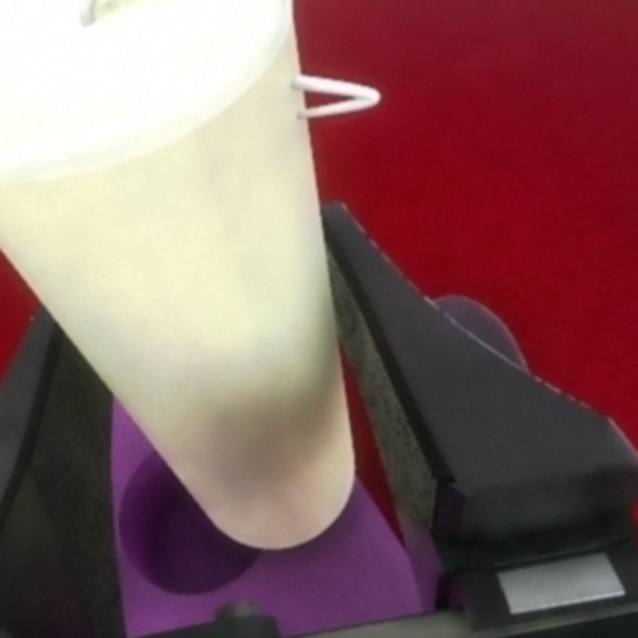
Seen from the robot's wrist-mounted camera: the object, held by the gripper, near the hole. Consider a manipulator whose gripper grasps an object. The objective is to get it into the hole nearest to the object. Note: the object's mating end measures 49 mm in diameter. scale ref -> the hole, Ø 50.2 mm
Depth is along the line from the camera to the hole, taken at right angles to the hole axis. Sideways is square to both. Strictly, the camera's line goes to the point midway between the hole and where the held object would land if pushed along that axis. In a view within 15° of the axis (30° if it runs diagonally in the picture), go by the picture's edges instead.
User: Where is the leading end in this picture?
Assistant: (273, 466)
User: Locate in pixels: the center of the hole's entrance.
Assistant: (195, 506)
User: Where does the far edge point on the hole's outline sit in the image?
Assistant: (164, 442)
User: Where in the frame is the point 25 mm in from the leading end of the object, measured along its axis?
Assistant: (260, 433)
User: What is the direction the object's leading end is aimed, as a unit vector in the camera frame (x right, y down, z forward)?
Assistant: [0.21, 0.61, 0.77]
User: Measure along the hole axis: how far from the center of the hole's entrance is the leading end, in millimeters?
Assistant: 4.5 mm
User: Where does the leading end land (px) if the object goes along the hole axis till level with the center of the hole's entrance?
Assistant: (276, 472)
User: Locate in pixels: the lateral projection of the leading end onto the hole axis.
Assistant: (191, 500)
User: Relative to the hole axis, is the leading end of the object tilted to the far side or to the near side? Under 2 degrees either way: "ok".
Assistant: far side
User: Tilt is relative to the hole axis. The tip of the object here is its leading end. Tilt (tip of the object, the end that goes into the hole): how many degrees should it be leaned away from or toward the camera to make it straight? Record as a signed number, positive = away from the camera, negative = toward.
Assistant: -3°
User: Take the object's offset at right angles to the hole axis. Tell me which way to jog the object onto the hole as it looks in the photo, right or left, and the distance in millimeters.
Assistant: Left, 26.7 millimeters
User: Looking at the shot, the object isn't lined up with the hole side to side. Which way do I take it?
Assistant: Left
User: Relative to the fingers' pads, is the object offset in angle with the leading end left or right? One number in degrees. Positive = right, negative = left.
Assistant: 1
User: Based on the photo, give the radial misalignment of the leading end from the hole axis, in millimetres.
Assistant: 27.1 mm
